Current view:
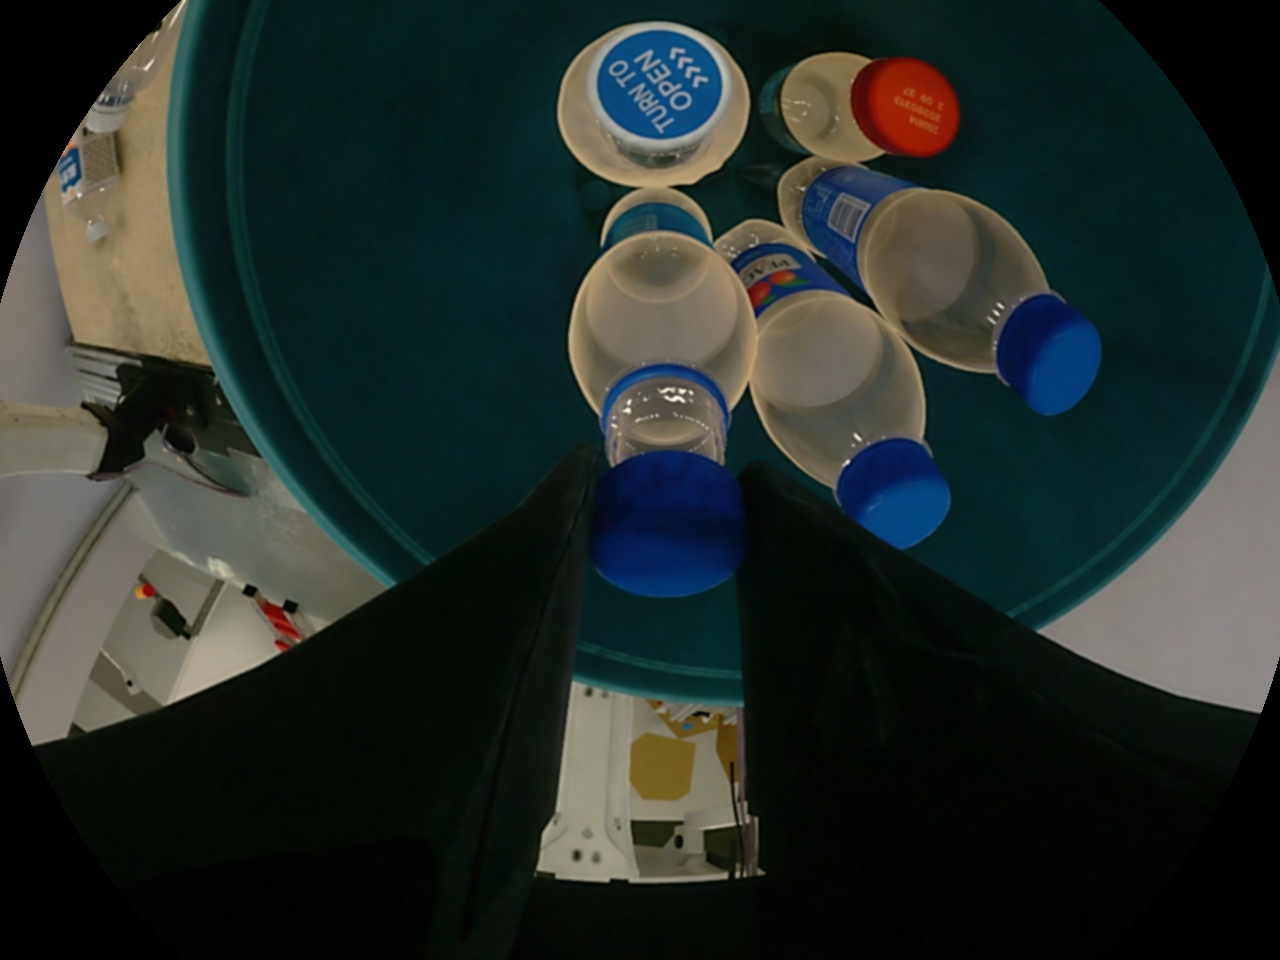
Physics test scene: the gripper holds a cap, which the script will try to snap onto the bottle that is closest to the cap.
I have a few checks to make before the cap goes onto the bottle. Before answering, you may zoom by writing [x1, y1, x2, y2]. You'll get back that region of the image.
[570, 380, 810, 620]
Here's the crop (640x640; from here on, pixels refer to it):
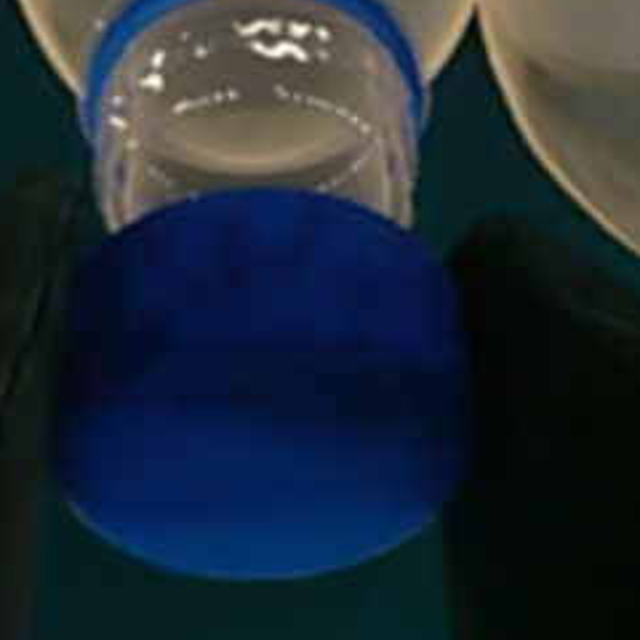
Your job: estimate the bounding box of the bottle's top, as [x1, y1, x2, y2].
[105, 85, 408, 317]
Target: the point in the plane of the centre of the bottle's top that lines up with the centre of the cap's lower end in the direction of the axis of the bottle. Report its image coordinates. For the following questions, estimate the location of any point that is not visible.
(254, 230)
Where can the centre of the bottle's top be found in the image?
(258, 210)
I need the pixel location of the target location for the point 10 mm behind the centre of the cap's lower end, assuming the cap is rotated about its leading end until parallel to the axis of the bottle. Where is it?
(260, 443)
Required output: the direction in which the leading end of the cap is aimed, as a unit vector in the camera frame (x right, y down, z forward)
[0.00, -0.70, 0.72]
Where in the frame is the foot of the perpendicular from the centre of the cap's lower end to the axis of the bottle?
(261, 320)
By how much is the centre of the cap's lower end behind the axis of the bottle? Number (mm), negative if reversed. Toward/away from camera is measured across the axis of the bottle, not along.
2.1
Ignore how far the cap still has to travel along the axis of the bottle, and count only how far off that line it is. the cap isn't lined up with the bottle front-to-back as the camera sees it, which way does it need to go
forward, toward the camera
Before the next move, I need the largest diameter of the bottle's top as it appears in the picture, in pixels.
303 px
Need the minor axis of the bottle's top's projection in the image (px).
230 px
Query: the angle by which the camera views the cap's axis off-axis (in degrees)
48°
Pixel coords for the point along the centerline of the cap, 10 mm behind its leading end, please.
(263, 445)
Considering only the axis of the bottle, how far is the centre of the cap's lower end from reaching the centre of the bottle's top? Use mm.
12.4 mm
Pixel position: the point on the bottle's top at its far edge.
(261, 317)
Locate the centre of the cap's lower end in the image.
(258, 339)
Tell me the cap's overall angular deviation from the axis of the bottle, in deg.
1°
